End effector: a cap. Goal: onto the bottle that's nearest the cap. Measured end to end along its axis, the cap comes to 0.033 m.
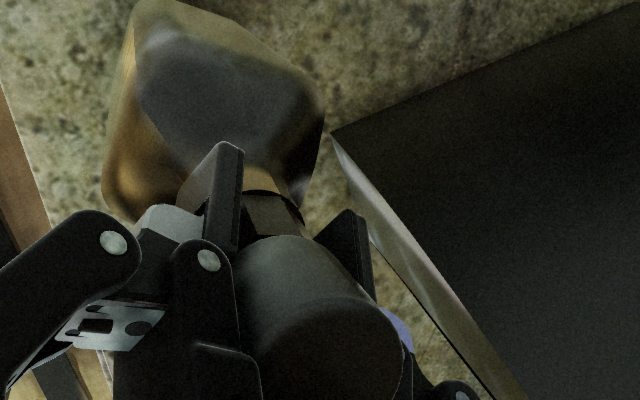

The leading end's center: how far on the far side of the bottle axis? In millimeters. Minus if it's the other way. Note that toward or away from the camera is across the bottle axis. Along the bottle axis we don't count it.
2.5

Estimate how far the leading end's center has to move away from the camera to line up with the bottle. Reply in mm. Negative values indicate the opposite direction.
-2.5

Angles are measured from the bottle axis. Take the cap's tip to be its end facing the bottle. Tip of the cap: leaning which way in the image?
Left

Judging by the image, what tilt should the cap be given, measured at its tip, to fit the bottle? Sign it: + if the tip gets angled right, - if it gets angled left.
4°
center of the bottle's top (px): [273, 284]
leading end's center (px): [277, 298]
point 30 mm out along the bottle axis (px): [305, 360]
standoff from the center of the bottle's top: 1.9 mm
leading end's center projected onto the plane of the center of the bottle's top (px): [275, 294]
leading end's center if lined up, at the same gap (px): [275, 288]
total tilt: 4°
